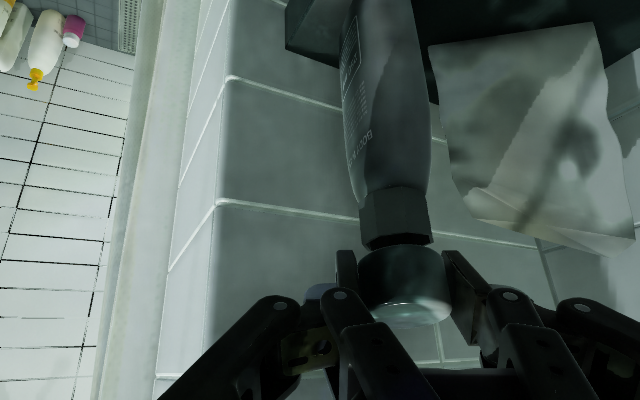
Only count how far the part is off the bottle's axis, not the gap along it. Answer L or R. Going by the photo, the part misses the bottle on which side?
L

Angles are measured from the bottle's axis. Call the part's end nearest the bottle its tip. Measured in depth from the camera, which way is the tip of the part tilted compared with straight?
Away from the camera
